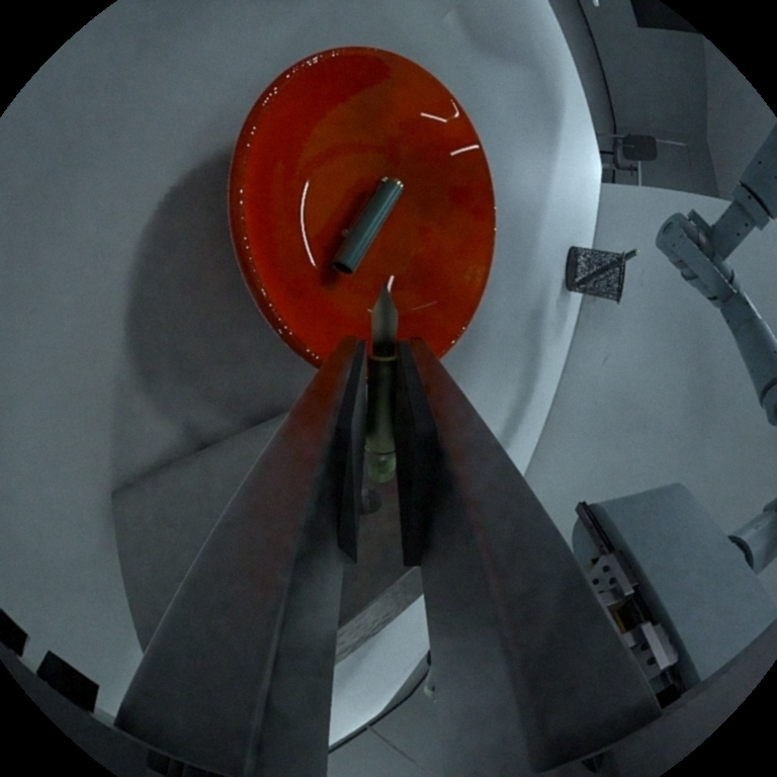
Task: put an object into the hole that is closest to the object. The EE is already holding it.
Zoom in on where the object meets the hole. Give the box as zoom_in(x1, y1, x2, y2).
zoom_in(280, 330, 490, 540)
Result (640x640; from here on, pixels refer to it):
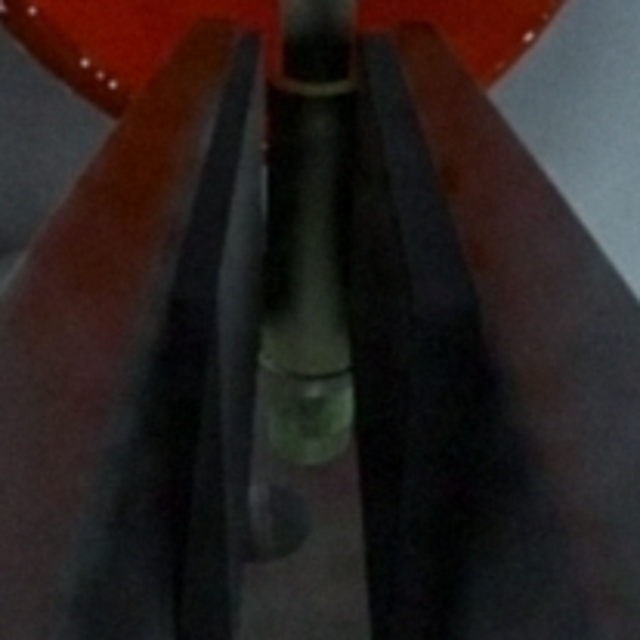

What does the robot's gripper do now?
Swing the object's rear end 4° left, pivoting on its leading end. Move the object 6.4 mm left and 4.2 mm toward the camera. Then slide it straight in.

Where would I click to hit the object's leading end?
(309, 440)

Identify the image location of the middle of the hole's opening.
(257, 522)

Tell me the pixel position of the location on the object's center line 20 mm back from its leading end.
(312, 283)

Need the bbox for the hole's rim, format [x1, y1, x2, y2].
[203, 485, 313, 563]

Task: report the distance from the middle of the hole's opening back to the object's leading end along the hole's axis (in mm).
7.7 mm

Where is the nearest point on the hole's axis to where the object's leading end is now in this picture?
(251, 472)

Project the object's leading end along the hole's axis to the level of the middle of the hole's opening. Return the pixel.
(313, 490)

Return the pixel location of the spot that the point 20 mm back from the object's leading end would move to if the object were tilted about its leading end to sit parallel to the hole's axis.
(297, 284)
